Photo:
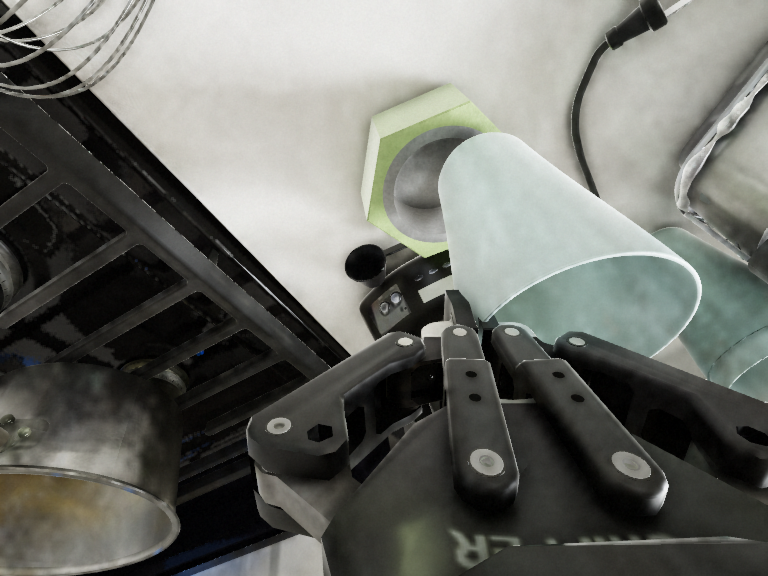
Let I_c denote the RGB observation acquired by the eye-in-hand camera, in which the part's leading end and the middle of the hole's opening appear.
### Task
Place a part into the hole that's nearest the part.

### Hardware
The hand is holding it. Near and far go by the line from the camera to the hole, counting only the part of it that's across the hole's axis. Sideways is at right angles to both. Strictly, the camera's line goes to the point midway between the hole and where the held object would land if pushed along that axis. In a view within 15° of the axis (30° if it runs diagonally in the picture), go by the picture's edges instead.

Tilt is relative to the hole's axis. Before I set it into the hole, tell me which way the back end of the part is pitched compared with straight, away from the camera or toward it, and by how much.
Away from the camera by 3°

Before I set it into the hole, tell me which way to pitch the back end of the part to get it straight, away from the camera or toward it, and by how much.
Toward the camera by 3°

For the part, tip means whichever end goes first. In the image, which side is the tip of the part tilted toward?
Right

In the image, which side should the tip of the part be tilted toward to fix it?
Left

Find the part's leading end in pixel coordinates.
(483, 176)

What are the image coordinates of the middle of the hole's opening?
(444, 190)

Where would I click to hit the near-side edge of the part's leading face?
(461, 141)

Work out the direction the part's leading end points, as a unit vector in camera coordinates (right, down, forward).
[-0.11, -0.70, 0.70]

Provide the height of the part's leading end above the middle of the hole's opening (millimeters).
11.1 mm

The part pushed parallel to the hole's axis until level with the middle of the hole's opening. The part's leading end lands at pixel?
(477, 168)

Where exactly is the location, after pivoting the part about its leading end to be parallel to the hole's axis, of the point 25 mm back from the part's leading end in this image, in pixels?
(497, 194)
